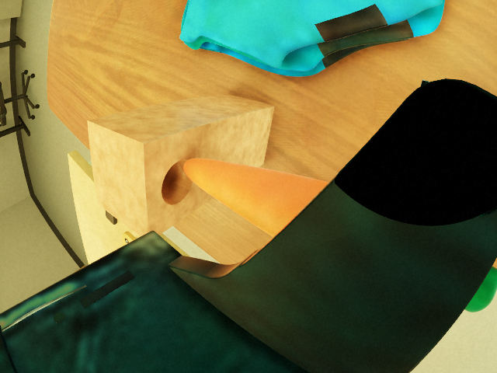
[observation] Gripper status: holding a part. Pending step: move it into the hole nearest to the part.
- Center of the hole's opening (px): (178, 182)
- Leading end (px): (185, 164)
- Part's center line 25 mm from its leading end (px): (241, 188)
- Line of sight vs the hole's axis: 54°
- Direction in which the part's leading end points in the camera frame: [-0.88, -0.36, 0.31]
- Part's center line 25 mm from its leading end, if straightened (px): (239, 187)
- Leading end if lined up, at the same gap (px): (178, 182)
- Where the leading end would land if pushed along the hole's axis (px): (185, 164)
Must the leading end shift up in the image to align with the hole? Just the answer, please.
No
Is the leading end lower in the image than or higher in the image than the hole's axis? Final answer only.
Higher
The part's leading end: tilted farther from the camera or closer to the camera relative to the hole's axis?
Closer
